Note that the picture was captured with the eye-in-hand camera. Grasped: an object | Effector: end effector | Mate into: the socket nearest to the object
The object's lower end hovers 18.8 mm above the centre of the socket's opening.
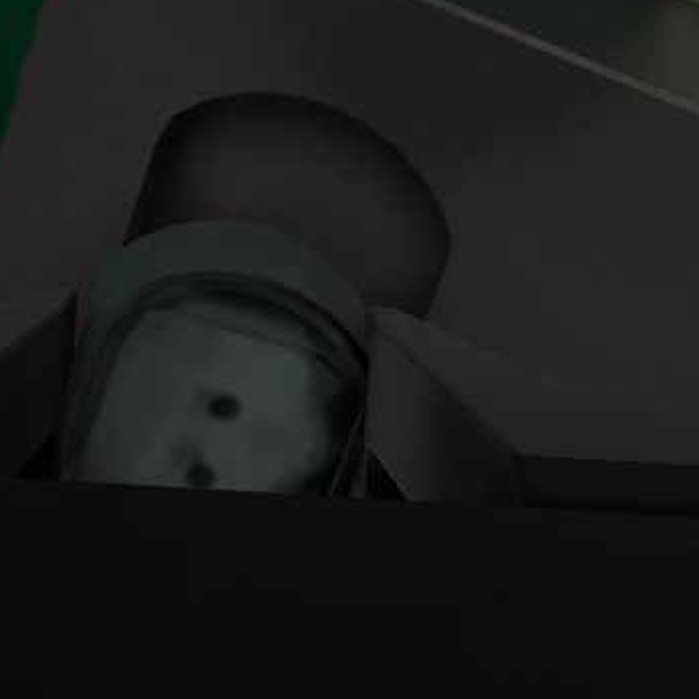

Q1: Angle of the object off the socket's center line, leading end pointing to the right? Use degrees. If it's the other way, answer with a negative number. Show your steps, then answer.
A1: Leading end at [217, 370]
10 mm back along its center line: [213, 421]
If it were straight, that would be at [181, 426]
The difference has a component of 31.7 px to the right
At about 11.87 px/mm, that's 31.7 / 11.87 = 2.7 mm
Its back end leans asin(2.7 / 10) = 16° that way, so its leading end points to the left
=> -16
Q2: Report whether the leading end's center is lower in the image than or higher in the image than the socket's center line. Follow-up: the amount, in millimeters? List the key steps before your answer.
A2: Leading end at [217, 370], socket at [279, 258]
Gap along the axis ≈ 18.8 mm
Pushed straight in, it lands at [277, 277]
Its miss has a component of 19.4 px toward the bottom of the picture
Scale that way ≈ 9.82 px/mm
Offset = 19.4 / 9.82 = 2.0 mm
=> 2.0 mm lower
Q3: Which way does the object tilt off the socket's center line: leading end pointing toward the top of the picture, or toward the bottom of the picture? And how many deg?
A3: 4 degrees down
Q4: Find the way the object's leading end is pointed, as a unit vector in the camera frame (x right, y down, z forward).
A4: [0.01, -0.26, 0.97]
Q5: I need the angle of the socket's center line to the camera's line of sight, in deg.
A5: 29
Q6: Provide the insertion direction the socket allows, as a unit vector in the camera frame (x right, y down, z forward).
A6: [0.27, -0.31, 0.91]
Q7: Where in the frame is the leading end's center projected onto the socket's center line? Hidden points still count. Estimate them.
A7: [219, 349]
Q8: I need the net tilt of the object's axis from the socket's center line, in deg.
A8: 16
